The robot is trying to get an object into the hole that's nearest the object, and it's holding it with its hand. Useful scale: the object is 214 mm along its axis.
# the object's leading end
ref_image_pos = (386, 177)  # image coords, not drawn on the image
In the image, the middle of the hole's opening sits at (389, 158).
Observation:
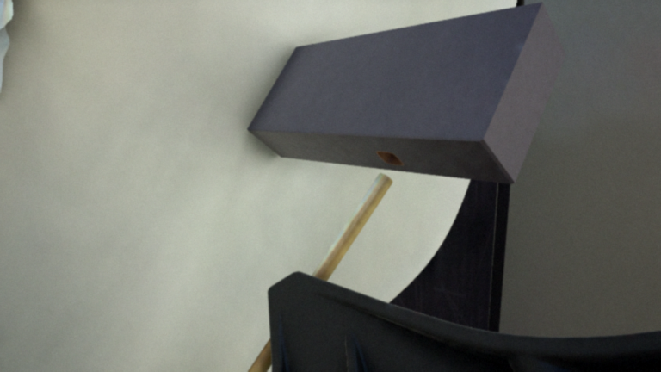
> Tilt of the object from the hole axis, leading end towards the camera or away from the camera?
Towards
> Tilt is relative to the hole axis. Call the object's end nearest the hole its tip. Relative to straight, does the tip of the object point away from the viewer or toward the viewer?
toward
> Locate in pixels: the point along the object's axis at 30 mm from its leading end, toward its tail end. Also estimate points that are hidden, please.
(334, 255)
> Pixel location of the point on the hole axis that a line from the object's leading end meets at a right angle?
(382, 173)
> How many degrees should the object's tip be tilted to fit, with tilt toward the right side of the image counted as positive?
-7°
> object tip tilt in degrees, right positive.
7
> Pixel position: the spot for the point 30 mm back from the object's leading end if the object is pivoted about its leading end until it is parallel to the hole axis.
(345, 261)
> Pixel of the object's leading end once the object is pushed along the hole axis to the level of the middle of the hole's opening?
(393, 162)
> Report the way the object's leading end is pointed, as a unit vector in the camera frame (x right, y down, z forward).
[0.56, -0.81, 0.16]
